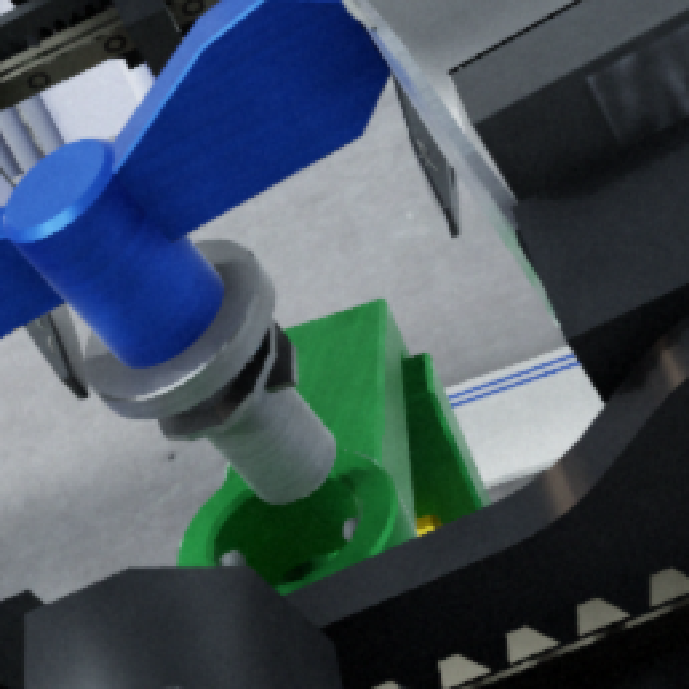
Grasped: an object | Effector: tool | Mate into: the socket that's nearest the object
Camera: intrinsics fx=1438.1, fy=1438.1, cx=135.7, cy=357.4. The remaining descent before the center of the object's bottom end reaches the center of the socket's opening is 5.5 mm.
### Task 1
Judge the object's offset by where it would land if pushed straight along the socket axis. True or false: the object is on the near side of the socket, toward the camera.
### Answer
False
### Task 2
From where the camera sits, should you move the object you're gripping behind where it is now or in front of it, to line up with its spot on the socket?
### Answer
In front
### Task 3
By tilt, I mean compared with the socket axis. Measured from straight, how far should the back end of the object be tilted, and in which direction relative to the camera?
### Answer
5°, away from the camera
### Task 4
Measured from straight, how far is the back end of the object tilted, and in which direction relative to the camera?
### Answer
5°, toward the camera
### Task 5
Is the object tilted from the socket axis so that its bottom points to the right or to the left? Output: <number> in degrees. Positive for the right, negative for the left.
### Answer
11
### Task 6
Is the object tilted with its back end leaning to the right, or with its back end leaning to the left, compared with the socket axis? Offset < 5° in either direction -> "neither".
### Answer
Left
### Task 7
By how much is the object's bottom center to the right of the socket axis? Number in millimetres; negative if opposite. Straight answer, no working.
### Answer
5
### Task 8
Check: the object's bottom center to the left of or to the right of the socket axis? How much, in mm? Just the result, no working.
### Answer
Right, 5 mm
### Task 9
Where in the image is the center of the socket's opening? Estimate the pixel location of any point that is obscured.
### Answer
(282, 526)
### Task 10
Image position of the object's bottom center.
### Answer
(300, 471)
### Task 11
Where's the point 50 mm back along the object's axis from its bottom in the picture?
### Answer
(67, 198)
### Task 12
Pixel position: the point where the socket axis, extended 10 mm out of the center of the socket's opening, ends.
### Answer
(252, 469)
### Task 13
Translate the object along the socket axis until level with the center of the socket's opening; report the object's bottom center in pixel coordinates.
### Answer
(315, 502)
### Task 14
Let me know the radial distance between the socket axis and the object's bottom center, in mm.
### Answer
5 mm
